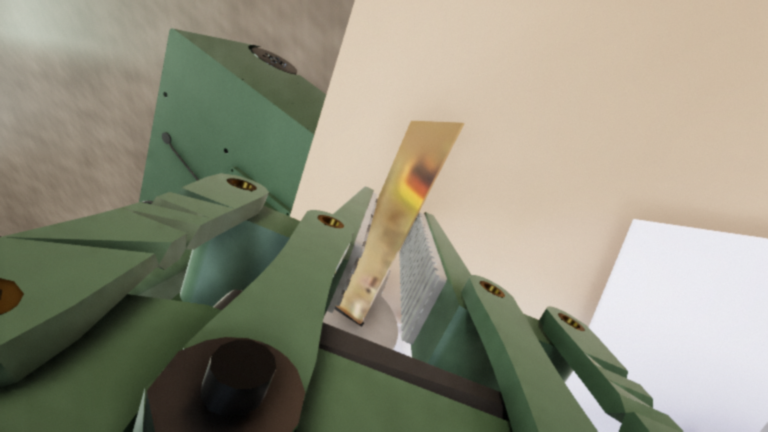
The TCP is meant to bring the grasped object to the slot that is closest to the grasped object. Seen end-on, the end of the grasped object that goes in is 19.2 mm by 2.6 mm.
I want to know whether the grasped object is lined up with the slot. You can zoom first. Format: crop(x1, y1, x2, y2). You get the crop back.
crop(280, 170, 450, 340)
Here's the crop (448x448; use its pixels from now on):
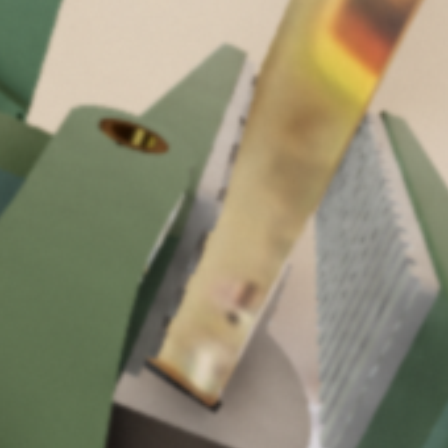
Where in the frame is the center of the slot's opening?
[177, 381]
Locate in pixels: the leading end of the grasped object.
[177, 378]
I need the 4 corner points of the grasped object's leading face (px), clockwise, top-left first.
[139, 352], [146, 347], [216, 404], [209, 410]
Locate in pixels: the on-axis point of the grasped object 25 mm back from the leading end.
[221, 281]
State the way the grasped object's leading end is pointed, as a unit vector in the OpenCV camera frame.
[-0.38, 0.85, 0.36]
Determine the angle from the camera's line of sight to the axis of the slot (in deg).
45
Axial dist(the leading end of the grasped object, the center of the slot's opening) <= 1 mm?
yes
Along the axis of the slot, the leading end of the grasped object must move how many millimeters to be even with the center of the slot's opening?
0.7 mm
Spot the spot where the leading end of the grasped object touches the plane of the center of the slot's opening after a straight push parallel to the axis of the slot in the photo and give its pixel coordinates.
[176, 380]
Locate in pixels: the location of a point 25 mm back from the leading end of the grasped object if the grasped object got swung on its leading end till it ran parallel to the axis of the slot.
[220, 289]
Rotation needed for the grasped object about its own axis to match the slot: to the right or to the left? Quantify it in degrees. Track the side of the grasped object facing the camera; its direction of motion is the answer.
11° right
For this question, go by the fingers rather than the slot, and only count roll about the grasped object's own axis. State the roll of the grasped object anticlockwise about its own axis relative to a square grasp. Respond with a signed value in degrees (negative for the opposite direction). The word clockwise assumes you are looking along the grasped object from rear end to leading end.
-26
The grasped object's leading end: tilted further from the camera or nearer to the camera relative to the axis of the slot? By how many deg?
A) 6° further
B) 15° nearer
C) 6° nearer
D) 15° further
C
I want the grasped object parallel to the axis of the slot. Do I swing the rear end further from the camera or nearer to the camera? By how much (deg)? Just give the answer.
6° nearer
